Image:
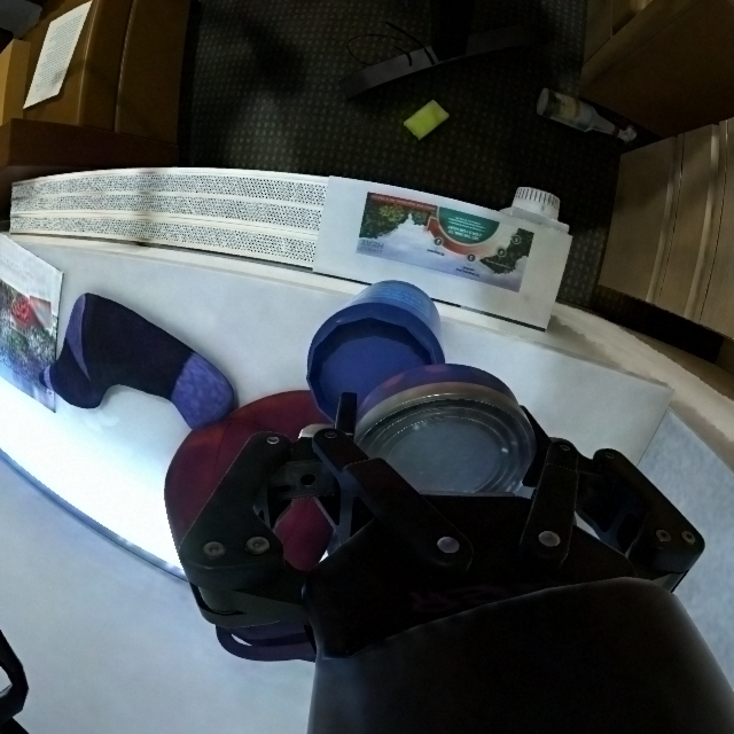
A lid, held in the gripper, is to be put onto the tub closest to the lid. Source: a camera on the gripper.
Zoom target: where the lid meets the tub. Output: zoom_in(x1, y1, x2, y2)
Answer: zoom_in(150, 210, 580, 640)
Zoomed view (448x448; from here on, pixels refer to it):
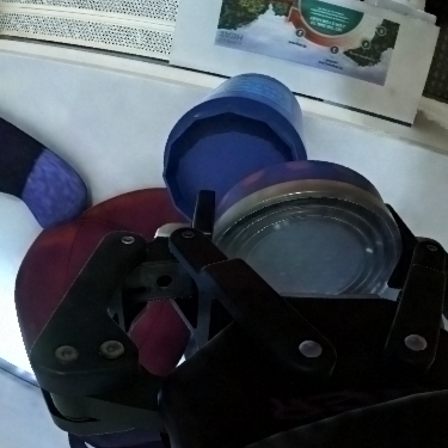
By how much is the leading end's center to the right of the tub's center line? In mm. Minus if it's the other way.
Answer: 34
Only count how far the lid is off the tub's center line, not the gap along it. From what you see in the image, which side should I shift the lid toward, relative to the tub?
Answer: The left
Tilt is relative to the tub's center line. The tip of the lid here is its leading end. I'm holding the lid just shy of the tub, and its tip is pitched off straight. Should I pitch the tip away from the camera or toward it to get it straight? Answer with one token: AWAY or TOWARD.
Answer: AWAY
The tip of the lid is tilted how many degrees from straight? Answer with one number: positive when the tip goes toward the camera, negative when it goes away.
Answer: +11°
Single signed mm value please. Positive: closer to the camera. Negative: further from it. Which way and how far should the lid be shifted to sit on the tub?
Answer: 8
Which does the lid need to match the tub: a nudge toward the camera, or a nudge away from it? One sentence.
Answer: It needs a nudge toward the camera.
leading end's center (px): [299, 236]
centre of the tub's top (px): [229, 178]
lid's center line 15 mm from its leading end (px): [303, 263]
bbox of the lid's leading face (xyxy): [209, 160, 386, 292]
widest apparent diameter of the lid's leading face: 178 px
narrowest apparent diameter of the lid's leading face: 130 px
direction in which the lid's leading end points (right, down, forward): [0.05, -0.53, 0.85]
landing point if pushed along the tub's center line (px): [299, 205]
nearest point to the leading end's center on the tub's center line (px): [218, 206]
